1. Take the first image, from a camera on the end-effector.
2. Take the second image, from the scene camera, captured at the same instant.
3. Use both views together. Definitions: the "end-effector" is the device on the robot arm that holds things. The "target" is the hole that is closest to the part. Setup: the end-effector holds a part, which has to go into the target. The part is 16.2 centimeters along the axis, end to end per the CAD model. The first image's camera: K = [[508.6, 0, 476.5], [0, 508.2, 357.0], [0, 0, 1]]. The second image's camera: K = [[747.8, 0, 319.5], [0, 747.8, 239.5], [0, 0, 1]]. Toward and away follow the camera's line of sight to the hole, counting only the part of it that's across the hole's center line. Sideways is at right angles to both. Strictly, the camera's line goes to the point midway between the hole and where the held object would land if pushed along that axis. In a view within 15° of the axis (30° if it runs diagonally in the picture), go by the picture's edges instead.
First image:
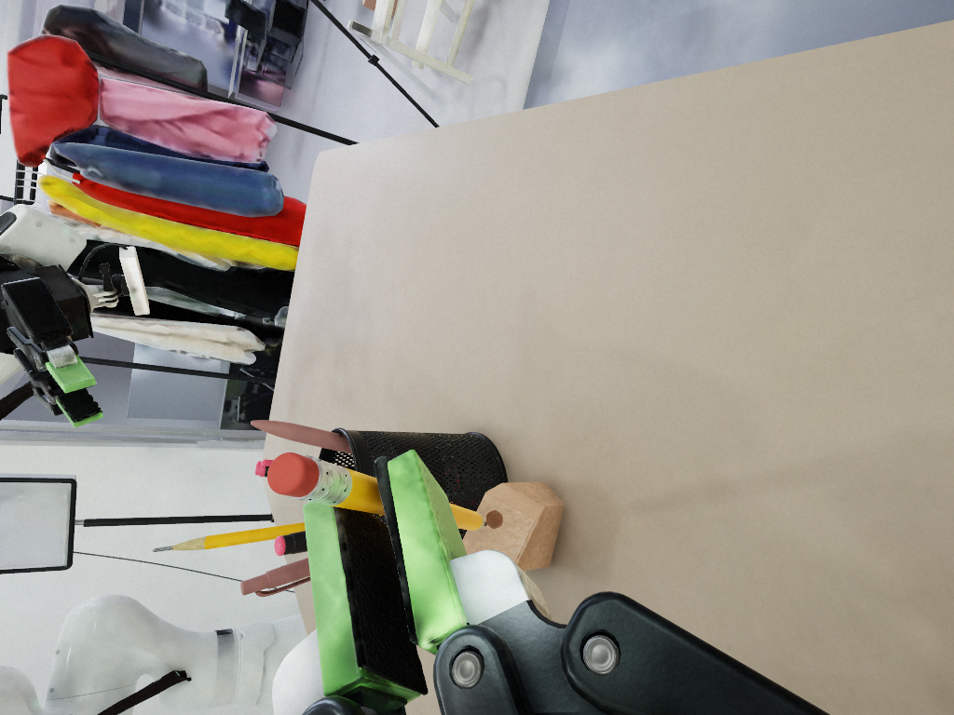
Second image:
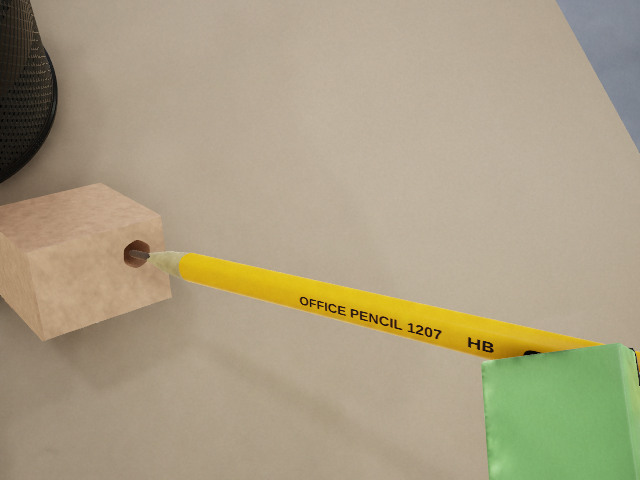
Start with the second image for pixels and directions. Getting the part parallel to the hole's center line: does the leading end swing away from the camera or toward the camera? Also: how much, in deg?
Away, 4 deg

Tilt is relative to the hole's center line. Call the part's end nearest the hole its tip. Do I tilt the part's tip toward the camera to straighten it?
No.

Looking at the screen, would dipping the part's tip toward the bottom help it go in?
No

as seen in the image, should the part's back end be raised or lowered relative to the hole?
it should be lowered.

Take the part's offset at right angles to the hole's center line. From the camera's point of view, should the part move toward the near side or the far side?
Toward the far side.

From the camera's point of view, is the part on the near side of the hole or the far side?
The near side.
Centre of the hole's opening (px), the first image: (494, 519)
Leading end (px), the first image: (485, 524)
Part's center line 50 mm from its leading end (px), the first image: (458, 517)
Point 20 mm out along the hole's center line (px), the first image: (485, 527)
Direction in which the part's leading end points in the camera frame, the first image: [0.21, 0.35, 0.91]
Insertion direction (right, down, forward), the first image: [0.22, 0.14, 0.96]
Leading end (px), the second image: (130, 252)
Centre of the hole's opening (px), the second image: (136, 254)
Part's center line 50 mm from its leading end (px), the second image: (257, 283)
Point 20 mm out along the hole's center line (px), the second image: (170, 276)
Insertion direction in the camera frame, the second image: [-0.61, -0.27, 0.74]
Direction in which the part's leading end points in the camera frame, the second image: [-0.75, -0.13, 0.65]
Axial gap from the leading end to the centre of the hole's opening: 0.3 cm
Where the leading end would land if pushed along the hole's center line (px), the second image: (125, 249)
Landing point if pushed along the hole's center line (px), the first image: (487, 523)
